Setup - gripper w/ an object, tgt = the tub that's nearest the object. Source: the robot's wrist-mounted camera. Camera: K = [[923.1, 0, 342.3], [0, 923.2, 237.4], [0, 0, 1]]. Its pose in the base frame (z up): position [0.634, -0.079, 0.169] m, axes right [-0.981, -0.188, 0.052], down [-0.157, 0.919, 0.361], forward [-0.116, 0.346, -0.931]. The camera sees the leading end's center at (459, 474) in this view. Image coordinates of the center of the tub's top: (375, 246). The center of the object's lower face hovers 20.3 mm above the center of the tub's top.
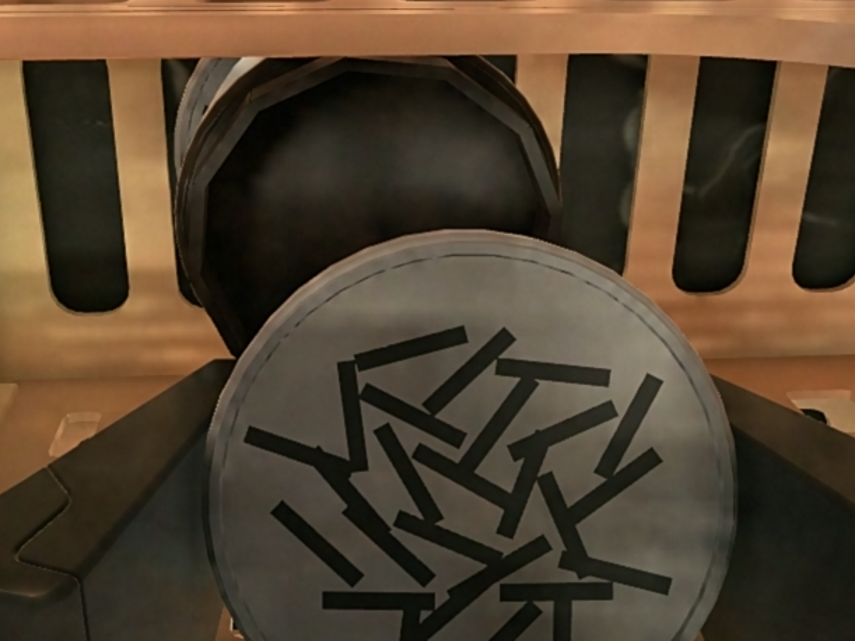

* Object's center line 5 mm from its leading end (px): (465, 491)
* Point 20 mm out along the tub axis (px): (394, 327)
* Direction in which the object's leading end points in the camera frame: [0.01, -0.05, 1.00]
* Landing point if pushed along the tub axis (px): (430, 371)
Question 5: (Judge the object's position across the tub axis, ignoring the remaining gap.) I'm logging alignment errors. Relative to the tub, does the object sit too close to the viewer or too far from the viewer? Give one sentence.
It sits too far from the viewer.
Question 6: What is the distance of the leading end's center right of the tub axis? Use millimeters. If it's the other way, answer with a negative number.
+2.5
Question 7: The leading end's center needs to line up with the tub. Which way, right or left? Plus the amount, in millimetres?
2.5 mm left
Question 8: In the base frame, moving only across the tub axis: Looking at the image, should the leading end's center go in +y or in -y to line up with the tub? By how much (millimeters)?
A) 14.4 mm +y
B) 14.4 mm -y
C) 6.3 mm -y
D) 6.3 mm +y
B
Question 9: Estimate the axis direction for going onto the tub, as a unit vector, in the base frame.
[0.00, 0.00, -1.00]
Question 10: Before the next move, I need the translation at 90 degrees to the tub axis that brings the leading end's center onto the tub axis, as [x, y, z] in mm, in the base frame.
[9.6, -14.4, 0.0]
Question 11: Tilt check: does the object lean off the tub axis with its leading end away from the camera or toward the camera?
Away
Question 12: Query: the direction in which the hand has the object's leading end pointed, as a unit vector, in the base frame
[-0.12, 0.30, -0.95]
